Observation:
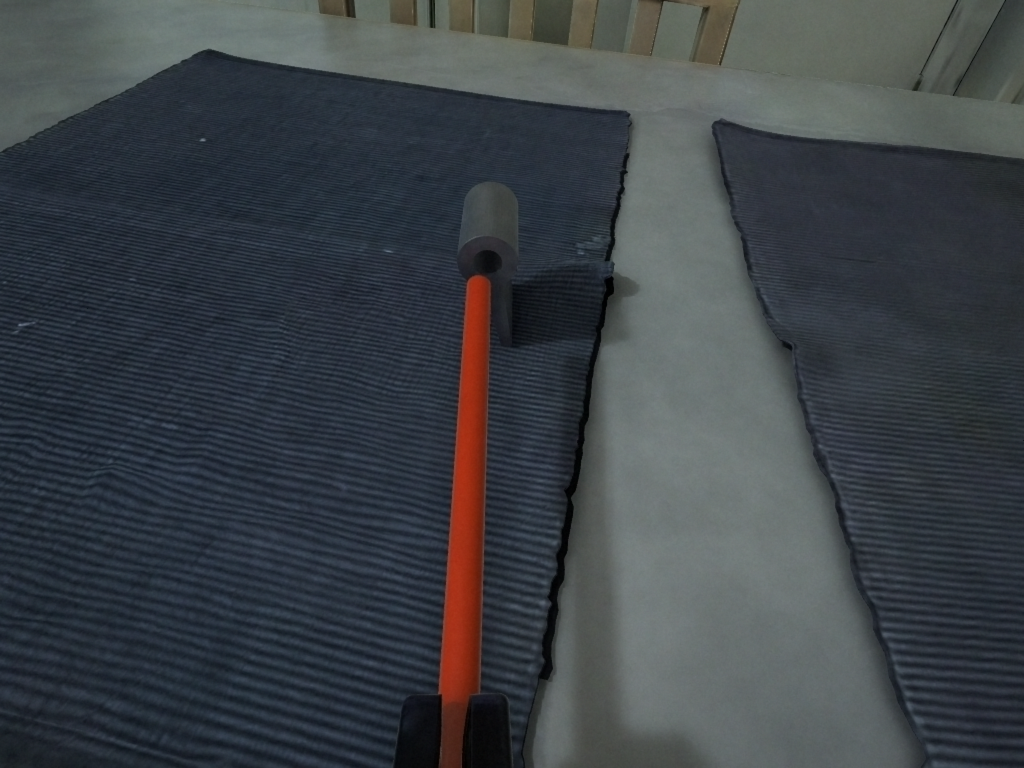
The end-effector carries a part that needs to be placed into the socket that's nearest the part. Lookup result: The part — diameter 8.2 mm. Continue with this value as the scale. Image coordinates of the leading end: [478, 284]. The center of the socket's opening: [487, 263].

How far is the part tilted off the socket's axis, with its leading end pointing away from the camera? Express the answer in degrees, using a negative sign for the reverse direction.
-4

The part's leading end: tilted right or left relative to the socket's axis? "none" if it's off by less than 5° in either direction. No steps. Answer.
none

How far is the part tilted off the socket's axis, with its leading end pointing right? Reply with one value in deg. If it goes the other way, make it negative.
-1

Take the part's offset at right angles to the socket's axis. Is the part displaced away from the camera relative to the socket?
Yes

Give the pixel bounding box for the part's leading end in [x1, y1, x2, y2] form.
[466, 274, 491, 293]

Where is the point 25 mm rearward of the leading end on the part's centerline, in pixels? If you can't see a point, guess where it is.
[476, 336]

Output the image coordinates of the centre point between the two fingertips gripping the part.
[456, 729]

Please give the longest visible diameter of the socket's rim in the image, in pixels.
30

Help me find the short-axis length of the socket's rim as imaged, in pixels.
25

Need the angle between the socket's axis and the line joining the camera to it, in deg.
33

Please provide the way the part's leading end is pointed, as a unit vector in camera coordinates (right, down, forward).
[-0.01, -0.75, 0.66]

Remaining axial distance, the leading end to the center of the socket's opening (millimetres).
12 mm

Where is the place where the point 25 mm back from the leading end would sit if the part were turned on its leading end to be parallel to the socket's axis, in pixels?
[475, 331]

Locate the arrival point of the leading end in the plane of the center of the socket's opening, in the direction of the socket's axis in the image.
[480, 265]
